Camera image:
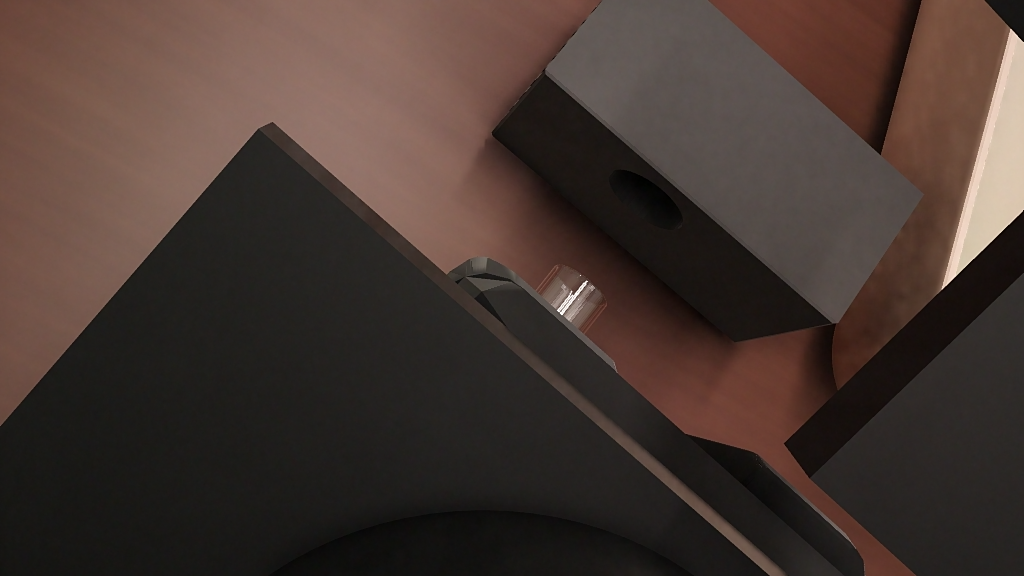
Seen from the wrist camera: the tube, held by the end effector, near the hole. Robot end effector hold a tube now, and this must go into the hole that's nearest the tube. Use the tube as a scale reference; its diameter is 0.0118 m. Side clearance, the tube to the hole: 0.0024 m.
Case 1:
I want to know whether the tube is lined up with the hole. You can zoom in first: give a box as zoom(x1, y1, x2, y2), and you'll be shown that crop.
zoom(530, 160, 750, 380)
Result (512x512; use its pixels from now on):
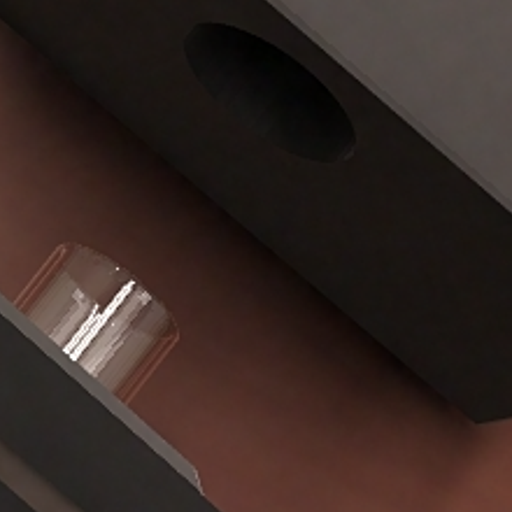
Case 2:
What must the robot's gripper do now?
It's lined up and straight, so guide it straight in.
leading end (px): (118, 292)
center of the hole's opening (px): (268, 93)
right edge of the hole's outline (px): (351, 155)
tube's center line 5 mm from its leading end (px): (80, 340)
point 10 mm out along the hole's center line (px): (197, 186)
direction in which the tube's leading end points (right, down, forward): [0.61, -0.75, 0.26]
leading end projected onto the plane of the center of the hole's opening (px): (269, 93)
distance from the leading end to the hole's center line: 0.2 mm
